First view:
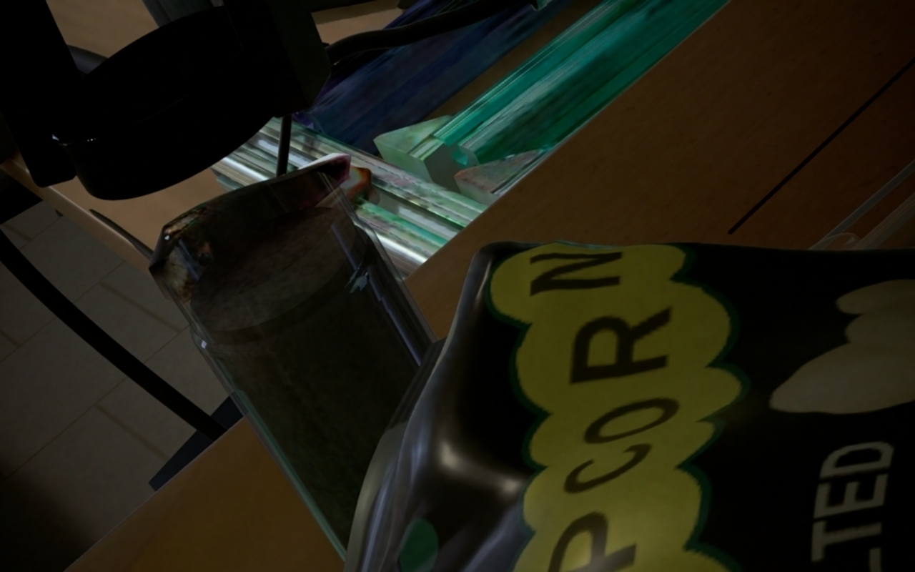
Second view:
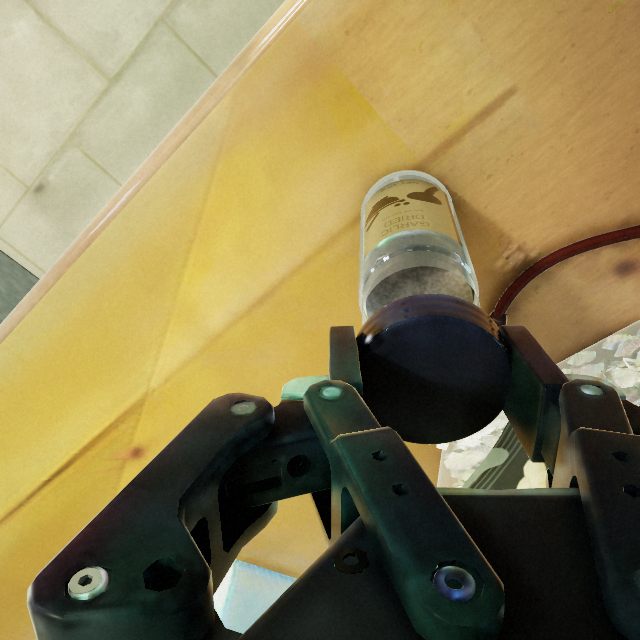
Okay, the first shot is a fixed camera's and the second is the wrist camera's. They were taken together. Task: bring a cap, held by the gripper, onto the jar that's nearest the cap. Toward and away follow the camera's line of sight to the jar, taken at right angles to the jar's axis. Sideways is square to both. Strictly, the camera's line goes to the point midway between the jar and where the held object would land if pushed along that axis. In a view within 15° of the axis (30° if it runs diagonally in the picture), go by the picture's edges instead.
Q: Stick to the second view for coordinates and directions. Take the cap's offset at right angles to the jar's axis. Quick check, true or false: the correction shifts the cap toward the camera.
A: False

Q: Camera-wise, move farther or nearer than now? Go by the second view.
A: Farther

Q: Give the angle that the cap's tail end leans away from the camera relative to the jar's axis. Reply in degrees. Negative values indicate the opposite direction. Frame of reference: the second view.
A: -2

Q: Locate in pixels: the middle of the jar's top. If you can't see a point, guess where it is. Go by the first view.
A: (271, 266)

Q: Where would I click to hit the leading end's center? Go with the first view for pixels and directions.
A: (189, 127)

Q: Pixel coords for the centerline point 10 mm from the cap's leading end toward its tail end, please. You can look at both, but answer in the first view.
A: (162, 83)

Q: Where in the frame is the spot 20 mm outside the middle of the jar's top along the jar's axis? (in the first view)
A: (222, 188)

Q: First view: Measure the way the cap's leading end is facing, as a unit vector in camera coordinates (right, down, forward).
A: [0.42, 0.76, 0.50]

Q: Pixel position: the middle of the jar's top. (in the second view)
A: (418, 305)

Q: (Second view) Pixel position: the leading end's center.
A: (427, 359)

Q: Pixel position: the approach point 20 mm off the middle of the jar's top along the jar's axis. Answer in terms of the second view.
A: (423, 338)

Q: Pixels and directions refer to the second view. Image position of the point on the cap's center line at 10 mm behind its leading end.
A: (429, 379)

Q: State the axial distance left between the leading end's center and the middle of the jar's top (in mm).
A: 33.3

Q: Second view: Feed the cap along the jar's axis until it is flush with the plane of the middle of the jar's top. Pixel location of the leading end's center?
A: (419, 300)

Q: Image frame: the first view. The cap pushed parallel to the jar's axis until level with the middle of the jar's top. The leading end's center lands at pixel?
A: (273, 260)

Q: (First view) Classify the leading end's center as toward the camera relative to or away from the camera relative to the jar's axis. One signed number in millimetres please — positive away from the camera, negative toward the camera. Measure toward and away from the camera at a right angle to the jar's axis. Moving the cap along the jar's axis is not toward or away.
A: 1.7
